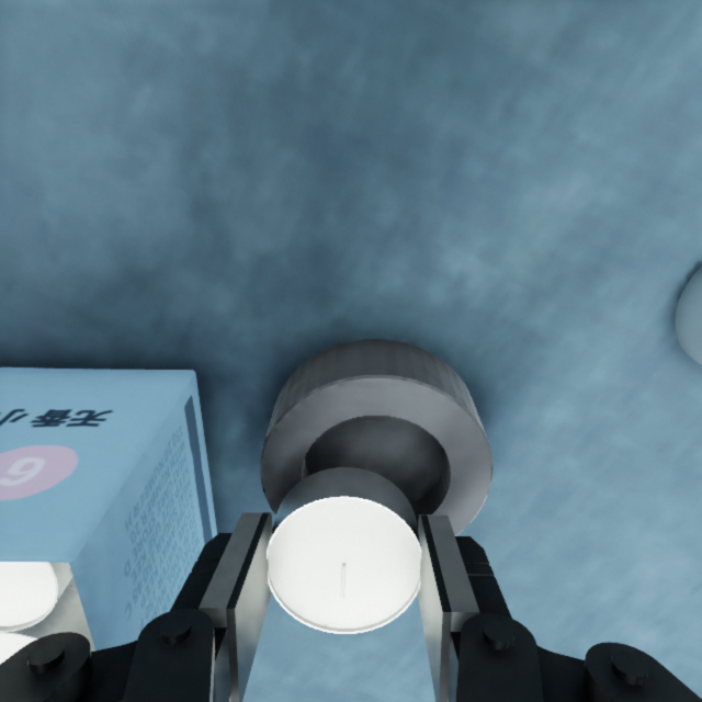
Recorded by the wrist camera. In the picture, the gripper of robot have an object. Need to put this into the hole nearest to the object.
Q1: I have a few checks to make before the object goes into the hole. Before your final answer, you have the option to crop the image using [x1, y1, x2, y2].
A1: [160, 320, 510, 670]
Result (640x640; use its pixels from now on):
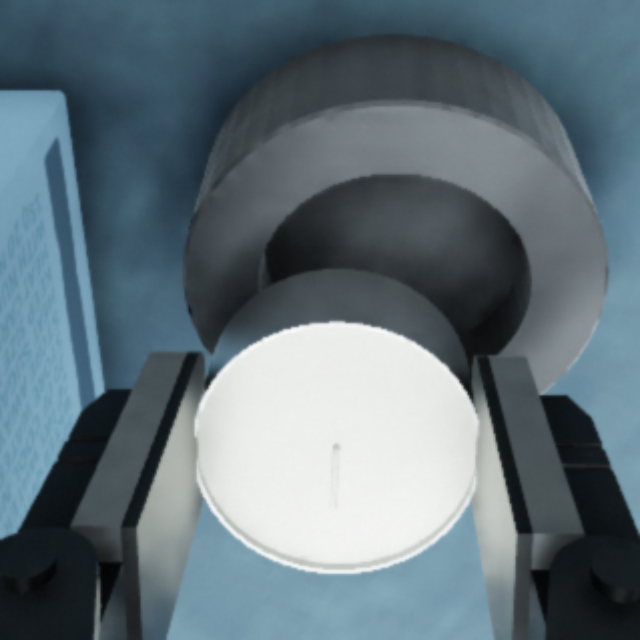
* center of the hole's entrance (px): (394, 289)
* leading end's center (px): (339, 385)
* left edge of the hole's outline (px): (258, 288)
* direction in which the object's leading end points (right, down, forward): [0.02, -0.25, 0.97]
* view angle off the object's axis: 34°
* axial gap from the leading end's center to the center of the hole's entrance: 5.9 mm
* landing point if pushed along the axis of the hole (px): (340, 356)
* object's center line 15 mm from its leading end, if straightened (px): (336, 469)
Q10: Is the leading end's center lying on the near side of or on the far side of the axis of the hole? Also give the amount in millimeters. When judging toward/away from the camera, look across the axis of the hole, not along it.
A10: far side, 12.8 mm
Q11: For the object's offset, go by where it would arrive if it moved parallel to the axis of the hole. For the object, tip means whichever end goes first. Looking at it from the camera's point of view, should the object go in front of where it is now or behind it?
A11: front
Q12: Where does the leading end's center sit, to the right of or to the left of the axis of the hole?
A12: left
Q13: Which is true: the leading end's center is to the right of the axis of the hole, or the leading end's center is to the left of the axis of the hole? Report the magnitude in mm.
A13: left, 8.0 mm
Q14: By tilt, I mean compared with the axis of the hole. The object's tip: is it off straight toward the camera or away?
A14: Away, by 11°.
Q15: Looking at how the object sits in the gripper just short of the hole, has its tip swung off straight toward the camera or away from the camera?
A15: Its tip has swung 11° away from the camera.
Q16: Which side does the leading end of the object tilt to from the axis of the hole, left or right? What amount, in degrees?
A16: 0°
